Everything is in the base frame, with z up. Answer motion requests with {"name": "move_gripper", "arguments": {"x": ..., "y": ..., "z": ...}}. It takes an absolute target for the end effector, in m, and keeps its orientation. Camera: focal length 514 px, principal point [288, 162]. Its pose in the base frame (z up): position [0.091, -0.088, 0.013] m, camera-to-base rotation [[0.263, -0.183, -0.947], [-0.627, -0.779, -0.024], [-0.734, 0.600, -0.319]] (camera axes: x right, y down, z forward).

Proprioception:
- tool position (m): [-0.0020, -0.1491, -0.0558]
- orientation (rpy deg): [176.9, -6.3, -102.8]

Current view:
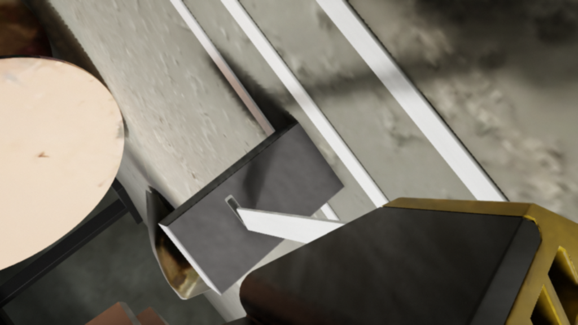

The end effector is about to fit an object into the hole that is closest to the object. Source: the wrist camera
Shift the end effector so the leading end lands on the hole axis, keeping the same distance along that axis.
{"name": "move_gripper", "arguments": {"x": -0.0012, "y": -0.1443, "z": -0.0570}}
